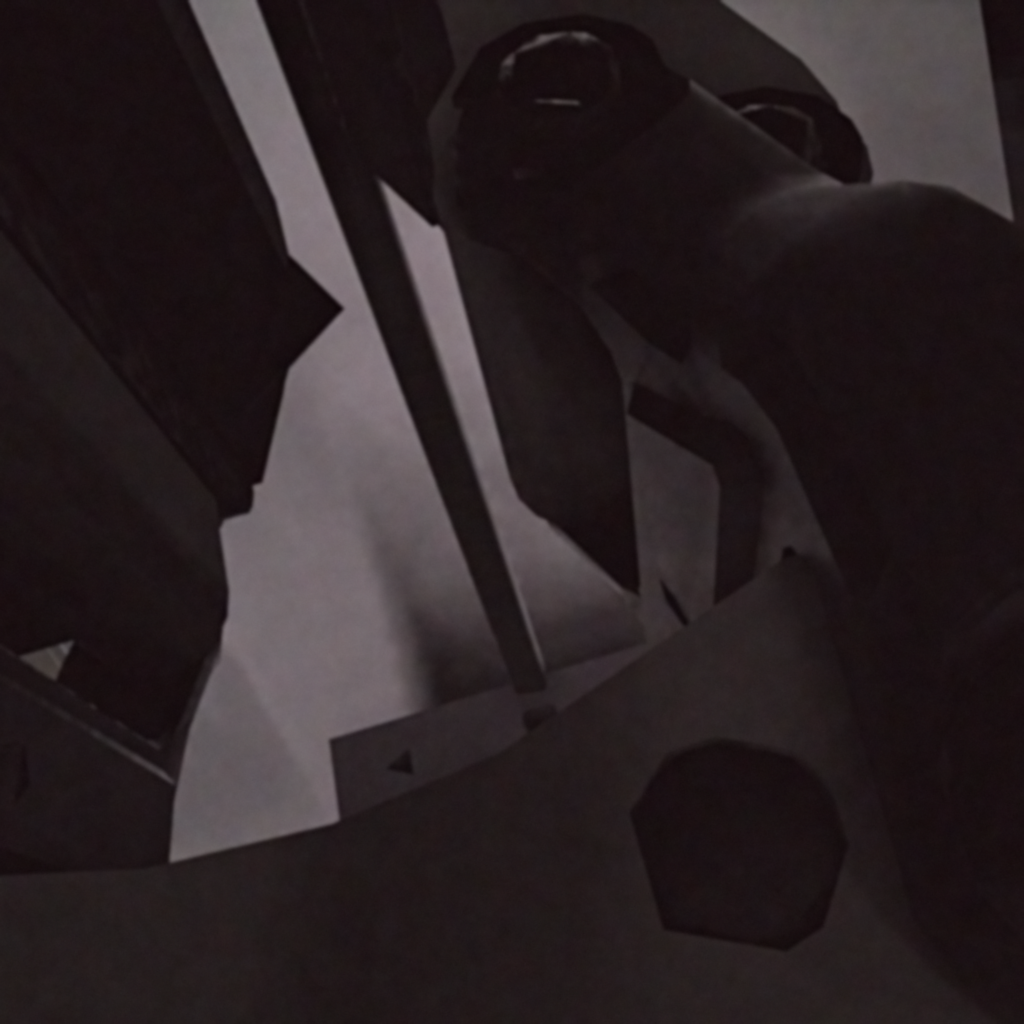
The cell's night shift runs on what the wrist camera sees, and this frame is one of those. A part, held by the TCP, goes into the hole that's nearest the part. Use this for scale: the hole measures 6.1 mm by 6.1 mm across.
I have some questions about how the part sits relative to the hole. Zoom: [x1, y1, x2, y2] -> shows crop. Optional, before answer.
[440, 590, 650, 800]
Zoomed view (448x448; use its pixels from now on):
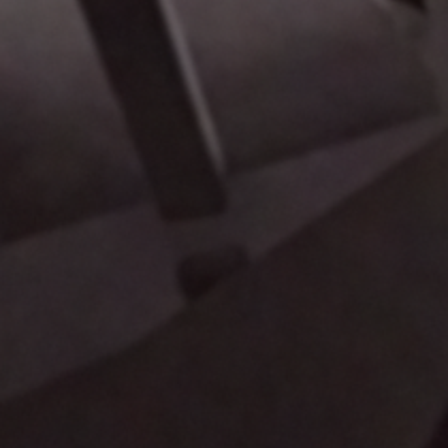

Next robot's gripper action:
Twist the part 8 degrees counterclockwise, as seen from its tail end. Then slide it straight in.

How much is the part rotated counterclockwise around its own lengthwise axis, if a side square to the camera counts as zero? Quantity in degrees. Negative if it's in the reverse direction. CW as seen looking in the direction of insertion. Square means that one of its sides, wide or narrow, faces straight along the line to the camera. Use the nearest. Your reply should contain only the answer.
-11

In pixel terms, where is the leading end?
[193, 197]

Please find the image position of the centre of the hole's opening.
[216, 281]

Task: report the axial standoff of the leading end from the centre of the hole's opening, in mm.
13.3

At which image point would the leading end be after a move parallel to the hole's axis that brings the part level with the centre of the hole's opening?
[222, 280]

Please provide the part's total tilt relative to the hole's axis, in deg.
1
